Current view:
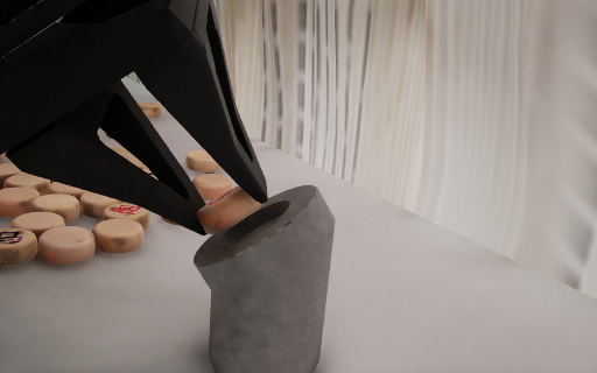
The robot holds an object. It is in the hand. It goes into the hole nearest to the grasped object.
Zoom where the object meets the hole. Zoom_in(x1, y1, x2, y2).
zoom_in(170, 170, 320, 320)
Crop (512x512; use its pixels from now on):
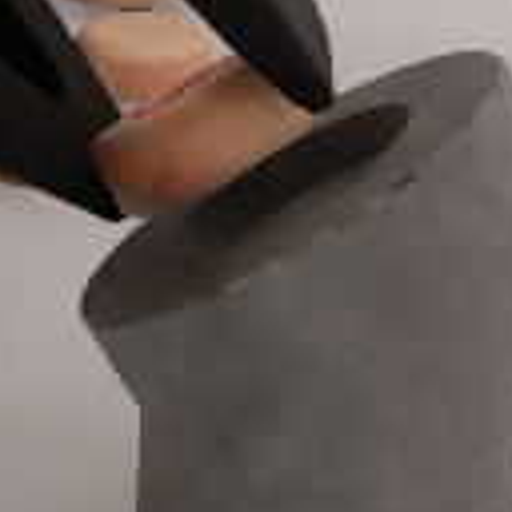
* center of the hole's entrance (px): (290, 178)
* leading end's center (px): (233, 164)
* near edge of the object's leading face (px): (239, 176)
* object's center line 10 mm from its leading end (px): (187, 88)
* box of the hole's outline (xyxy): [170, 103, 411, 257]
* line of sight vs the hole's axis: 76.5 degrees
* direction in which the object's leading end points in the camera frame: [0.50, 0.86, 0.12]
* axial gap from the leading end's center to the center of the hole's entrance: 4 mm
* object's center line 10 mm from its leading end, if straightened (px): (187, 89)
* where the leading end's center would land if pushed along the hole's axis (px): (251, 193)
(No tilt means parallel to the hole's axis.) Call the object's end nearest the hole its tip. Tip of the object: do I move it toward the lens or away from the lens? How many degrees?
Away from the lens, 5.9°
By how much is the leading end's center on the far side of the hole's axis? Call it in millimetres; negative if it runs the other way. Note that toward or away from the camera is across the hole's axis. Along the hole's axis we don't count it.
3
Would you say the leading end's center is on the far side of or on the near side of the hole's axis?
far side
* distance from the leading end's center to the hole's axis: 6 mm
